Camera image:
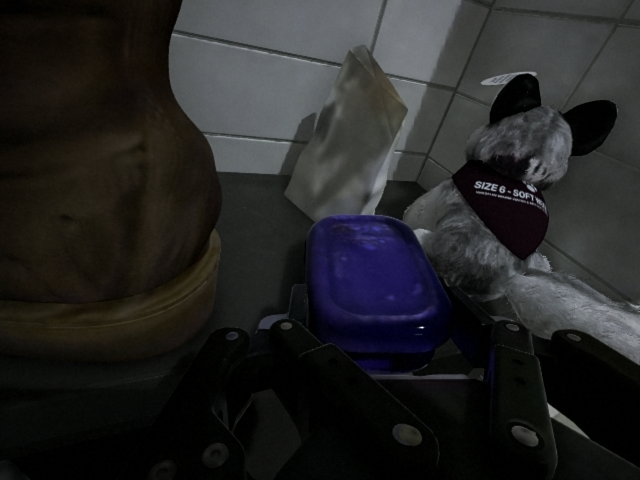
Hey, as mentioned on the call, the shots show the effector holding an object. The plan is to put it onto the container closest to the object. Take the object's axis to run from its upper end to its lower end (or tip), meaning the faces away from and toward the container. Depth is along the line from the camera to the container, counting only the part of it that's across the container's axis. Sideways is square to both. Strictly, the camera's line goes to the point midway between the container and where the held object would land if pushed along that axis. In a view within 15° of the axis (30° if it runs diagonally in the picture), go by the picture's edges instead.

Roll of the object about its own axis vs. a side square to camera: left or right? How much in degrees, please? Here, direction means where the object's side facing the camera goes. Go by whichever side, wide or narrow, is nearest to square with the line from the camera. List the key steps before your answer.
Across its lower end, its midline runs from [305, 271] to [430, 272]
Square to the camera, that would run from [307, 263] to [433, 281]
So it's rolled about 13° right
Final answer: right, 13°
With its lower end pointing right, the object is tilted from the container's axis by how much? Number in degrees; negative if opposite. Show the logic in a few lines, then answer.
Lower end at [368, 272]
10 mm back along its center line: [370, 258]
If it were straight, that would be at [373, 259]
The difference has a component of 3.7 px left
At about 1.83 px/mm, that's 3.7 / 1.83 = 2.0 mm
Its upper end leans asin(2.0 / 10) = 12° that way, so its lower end points right
Final answer: 12
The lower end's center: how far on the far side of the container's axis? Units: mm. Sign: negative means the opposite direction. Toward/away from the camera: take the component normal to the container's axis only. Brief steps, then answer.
Lower end at [368, 272], container at [362, 285]
Gap along the axis ≈ 14.8 mm
Pushed straight on, it lands at [360, 290]
Its miss has a component of 5.2 px toward the camera
Scale that way ≈ 1.08 px/mm
Offset = 5.2 / 1.08 = 4.8 mm
Final answer: -4.8
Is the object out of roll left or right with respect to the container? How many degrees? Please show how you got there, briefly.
Across its lower end, its midline runs from [305, 271] to [430, 272]
Matched to the container, that would run from [305, 272] to [430, 271]
So it's rolled about 1° left
Final answer: left, 1°
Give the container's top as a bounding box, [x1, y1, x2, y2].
[303, 230, 434, 369]
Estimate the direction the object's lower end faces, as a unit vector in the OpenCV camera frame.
[-0.02, 0.84, 0.54]
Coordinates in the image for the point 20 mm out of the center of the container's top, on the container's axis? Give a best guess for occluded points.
[372, 260]
